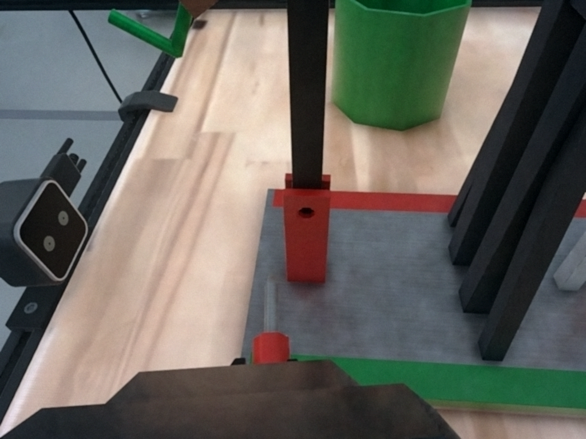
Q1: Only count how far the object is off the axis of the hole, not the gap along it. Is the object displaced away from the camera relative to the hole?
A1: Yes
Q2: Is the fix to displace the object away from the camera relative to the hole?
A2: No
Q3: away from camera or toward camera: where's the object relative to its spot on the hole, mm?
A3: away from camera, 13.0 mm
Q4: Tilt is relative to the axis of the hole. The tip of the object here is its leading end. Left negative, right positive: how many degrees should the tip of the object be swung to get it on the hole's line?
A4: 6°
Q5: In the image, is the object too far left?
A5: Yes
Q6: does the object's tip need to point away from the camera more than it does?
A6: no
